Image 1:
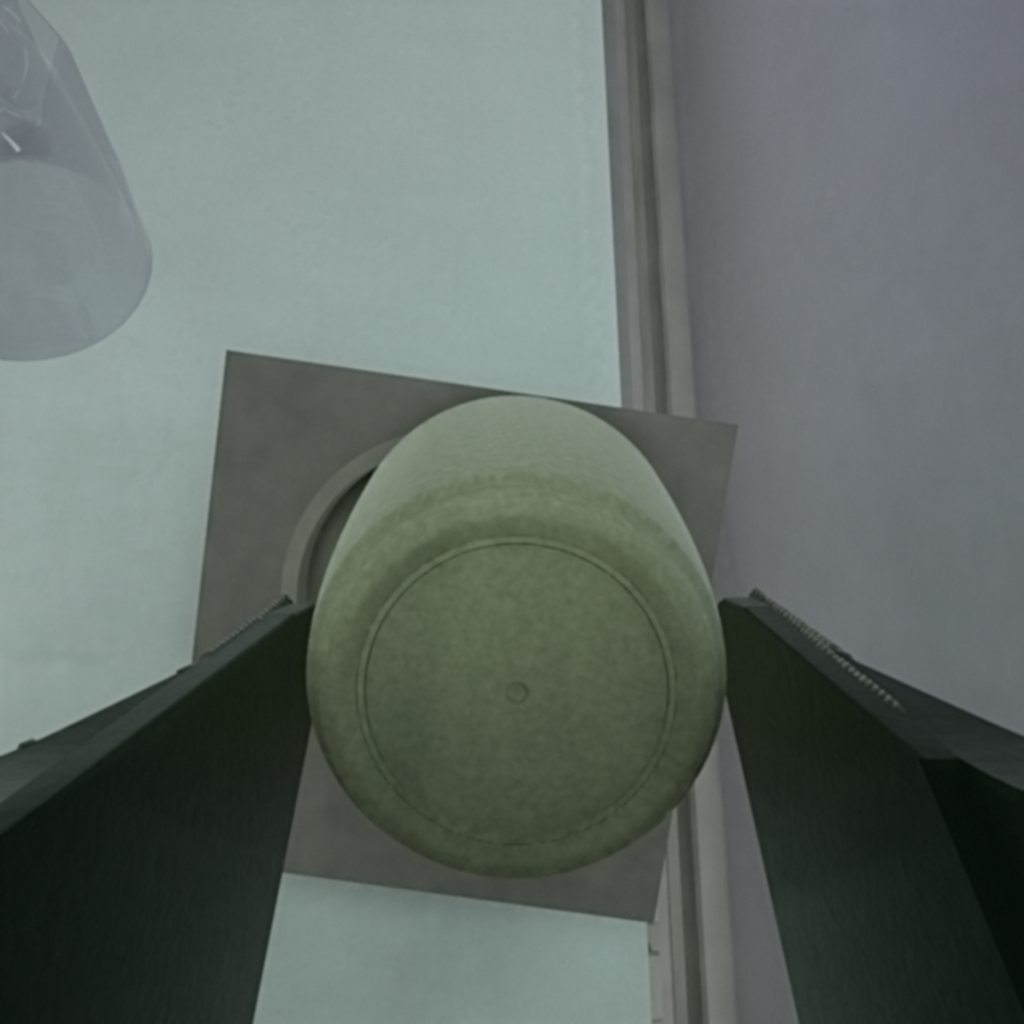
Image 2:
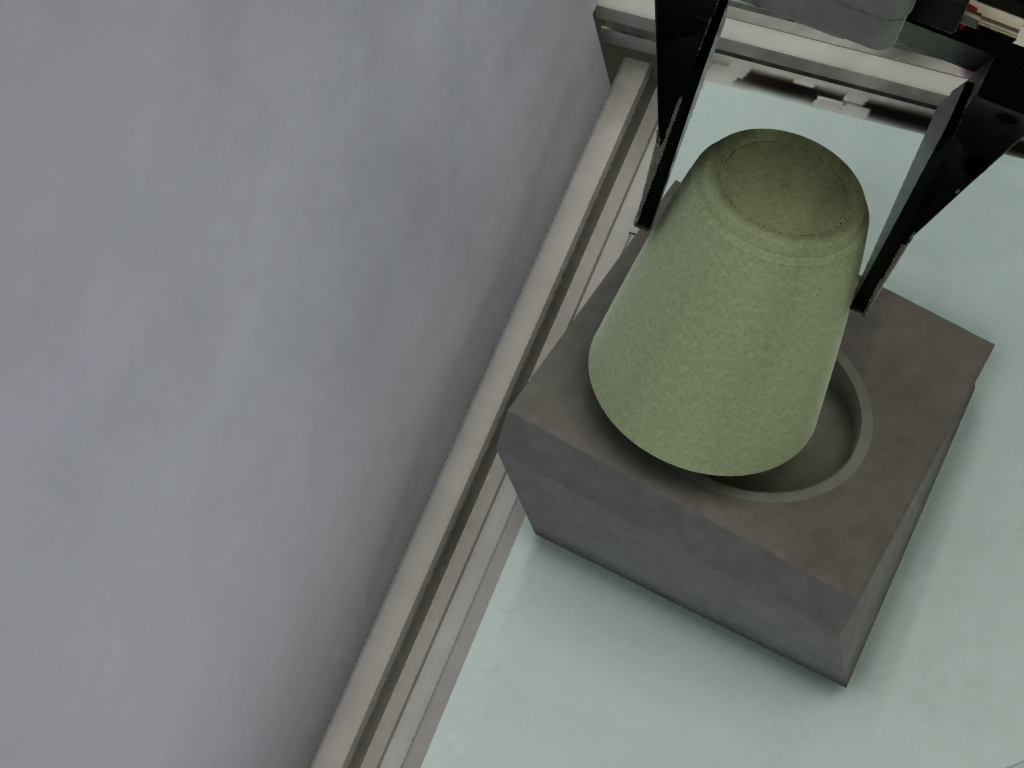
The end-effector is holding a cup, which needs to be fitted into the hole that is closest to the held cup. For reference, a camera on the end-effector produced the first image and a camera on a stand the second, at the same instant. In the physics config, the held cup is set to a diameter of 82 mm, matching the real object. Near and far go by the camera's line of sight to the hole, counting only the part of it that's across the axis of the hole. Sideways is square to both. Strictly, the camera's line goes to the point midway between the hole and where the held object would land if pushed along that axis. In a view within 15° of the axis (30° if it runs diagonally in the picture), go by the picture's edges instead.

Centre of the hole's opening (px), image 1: [453, 601]
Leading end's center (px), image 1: [514, 562]
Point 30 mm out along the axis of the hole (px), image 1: [444, 628]
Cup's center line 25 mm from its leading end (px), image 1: [515, 582]
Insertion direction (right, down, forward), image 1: [0.00, -0.09, 1.00]
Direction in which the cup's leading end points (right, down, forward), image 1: [0.00, -0.12, 0.99]
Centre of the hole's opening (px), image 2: [748, 397]
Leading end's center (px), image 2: [703, 383]
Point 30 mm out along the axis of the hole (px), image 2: [771, 342]
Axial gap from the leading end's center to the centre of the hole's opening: 1.19 cm
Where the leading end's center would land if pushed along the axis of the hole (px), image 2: [695, 404]
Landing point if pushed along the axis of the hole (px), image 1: [514, 555]

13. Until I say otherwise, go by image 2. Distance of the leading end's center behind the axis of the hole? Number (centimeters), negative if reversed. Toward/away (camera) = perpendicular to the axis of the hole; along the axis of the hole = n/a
-1.28

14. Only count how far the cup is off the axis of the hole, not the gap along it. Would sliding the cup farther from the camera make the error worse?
No

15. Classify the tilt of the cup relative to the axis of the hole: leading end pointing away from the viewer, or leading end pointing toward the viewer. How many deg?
1.6° toward

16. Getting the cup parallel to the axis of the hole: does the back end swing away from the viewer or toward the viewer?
Toward

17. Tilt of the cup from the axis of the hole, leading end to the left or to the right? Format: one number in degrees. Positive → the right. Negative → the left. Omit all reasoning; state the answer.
-0.2
